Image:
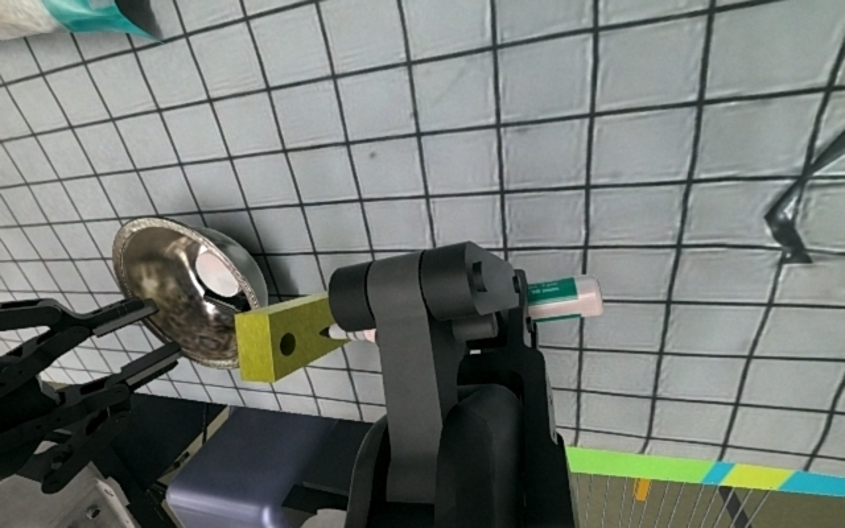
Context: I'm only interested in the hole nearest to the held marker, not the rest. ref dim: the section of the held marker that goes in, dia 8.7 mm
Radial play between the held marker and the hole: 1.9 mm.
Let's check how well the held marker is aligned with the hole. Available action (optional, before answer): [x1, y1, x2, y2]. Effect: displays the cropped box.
[230, 270, 370, 410]
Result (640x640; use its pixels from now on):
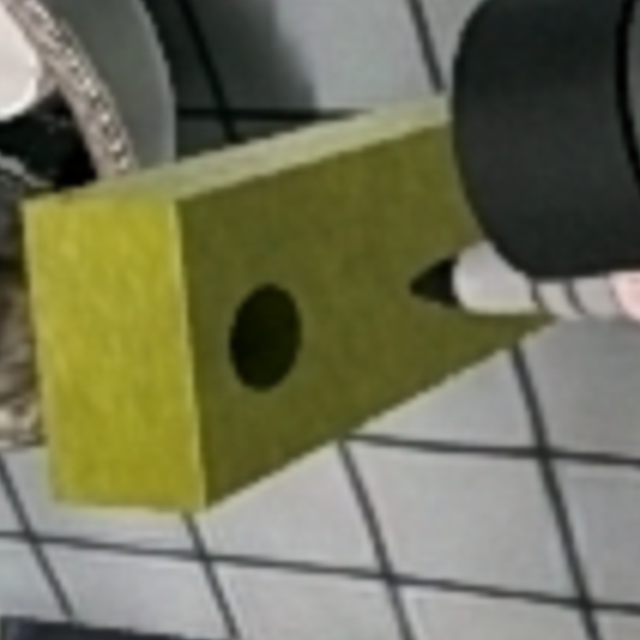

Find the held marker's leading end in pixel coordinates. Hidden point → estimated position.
(412, 287)

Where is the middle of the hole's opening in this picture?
(266, 337)

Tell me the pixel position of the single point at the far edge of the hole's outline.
(300, 337)

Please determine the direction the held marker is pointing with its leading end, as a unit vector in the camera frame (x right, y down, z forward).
[-0.93, 0.18, 0.33]

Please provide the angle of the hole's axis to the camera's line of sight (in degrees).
51

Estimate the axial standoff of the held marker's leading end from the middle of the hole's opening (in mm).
24.4

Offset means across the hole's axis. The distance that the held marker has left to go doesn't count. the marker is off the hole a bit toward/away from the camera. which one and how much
toward, 6.2 mm
